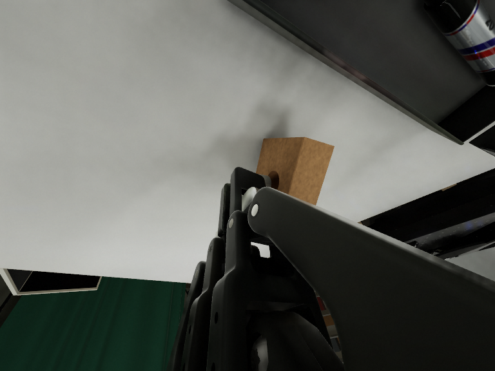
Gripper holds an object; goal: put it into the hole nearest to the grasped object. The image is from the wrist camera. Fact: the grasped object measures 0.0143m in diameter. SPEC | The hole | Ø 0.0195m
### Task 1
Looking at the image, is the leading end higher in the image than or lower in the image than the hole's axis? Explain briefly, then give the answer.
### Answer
Leading end at (265, 184), hole at (271, 183)
Gap along the axis ≈ 3.7 mm
Pushed straight in, it lands at (269, 184)
Its miss has a component of 2.2 px toward the bottom of the picture
Scale that way ≈ 1.27 px/mm
Offset = 2.2 / 1.27 = 1.7 mm
Answer: Lower
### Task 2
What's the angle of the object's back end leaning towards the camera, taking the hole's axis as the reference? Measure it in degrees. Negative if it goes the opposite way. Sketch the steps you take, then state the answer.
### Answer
If it were straight, the object would be seen about 61° from end-on
It's seen about 49° from end-on
Its back end leans 61 - 49 = 12° nearer to the camera, so its leading end points further from the camera
Answer: 12
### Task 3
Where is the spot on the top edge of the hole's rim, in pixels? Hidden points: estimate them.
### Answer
(273, 170)
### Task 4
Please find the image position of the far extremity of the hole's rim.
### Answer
(265, 182)
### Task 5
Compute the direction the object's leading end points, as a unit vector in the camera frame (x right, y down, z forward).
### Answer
[0.82, 0.09, 0.57]
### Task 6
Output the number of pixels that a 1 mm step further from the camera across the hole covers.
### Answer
0.7
